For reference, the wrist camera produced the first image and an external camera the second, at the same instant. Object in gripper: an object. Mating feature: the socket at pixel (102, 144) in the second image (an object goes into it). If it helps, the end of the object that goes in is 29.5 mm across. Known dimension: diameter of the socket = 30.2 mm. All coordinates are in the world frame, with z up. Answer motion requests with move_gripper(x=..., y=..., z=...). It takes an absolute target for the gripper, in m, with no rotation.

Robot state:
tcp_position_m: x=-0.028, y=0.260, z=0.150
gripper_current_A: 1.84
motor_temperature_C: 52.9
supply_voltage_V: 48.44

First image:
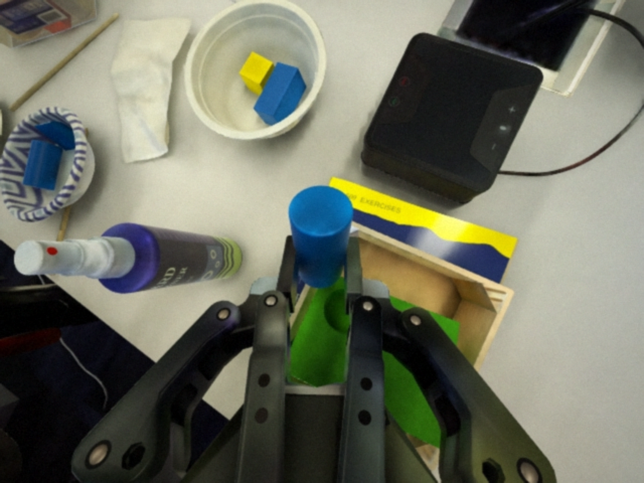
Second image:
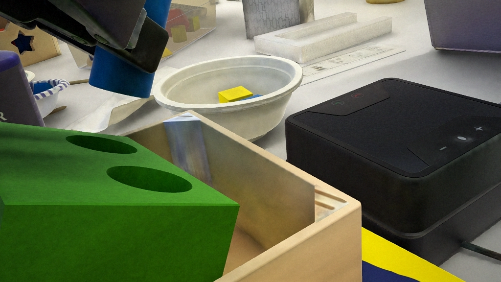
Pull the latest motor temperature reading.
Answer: 52.9 C
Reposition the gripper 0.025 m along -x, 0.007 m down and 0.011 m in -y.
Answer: move_gripper(x=-0.053, y=0.249, z=0.143)
